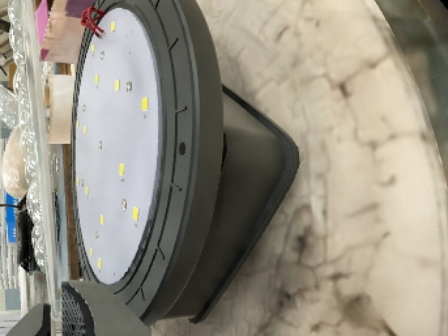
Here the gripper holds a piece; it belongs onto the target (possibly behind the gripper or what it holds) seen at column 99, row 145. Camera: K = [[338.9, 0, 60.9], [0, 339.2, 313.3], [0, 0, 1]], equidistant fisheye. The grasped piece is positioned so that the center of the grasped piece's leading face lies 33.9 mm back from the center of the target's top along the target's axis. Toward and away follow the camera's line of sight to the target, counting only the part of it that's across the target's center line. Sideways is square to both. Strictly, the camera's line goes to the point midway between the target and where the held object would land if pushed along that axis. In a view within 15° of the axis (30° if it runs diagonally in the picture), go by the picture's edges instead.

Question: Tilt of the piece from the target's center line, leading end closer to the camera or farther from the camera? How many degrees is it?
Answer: Closer, 3°
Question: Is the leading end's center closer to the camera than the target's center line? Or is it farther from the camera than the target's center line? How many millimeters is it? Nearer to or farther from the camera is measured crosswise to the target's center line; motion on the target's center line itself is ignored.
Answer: Unclear from this view: somewhere between 7.0 mm closer and 5.0 mm farther. A closer look or another angle would help.
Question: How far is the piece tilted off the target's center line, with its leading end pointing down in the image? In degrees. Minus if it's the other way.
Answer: -6
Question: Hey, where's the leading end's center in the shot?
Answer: (38, 129)
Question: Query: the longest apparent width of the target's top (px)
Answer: 277 px
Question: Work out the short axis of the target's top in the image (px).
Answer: 81 px
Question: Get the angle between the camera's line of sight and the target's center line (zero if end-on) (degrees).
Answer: 76°
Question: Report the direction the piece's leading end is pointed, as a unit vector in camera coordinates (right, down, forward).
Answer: [0.99, -0.12, 0.03]
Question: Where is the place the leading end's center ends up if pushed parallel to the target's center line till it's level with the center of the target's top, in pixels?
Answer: (101, 131)
